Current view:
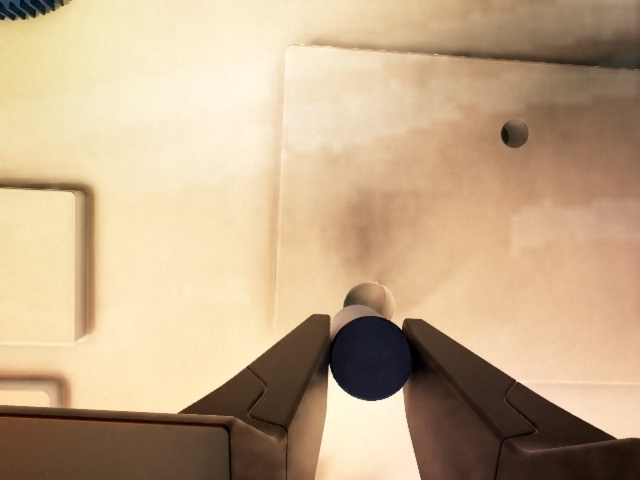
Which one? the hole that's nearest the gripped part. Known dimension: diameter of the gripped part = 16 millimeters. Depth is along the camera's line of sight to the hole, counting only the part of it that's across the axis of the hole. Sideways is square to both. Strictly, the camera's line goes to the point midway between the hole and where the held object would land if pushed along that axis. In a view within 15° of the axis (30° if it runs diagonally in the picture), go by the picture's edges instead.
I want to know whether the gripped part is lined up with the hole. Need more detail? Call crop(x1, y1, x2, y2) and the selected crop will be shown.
crop(250, 250, 480, 480)
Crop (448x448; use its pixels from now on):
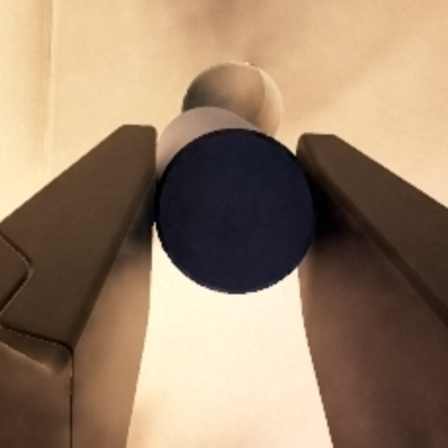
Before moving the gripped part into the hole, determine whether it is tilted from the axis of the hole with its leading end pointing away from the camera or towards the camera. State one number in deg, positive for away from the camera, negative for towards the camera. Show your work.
If it were straight, the gripped part would be seen about 19° from end-on
It's seen about 6° from end-on
Its back end leans 19 - 6 = 13° towards the camera, so its leading end points away from the camera
Answer: 13
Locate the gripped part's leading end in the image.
(208, 160)
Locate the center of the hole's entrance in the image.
(232, 111)
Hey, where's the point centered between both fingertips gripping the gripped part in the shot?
(215, 173)
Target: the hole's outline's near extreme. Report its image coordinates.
(206, 69)
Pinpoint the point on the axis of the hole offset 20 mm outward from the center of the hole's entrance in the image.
(255, 143)
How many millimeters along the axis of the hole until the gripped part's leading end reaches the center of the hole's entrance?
18.5 mm
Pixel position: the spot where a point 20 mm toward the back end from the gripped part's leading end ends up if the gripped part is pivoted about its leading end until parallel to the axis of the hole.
(231, 206)
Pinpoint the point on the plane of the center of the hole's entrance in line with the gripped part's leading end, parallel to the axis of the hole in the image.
(192, 129)
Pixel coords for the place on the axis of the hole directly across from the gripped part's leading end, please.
(253, 141)
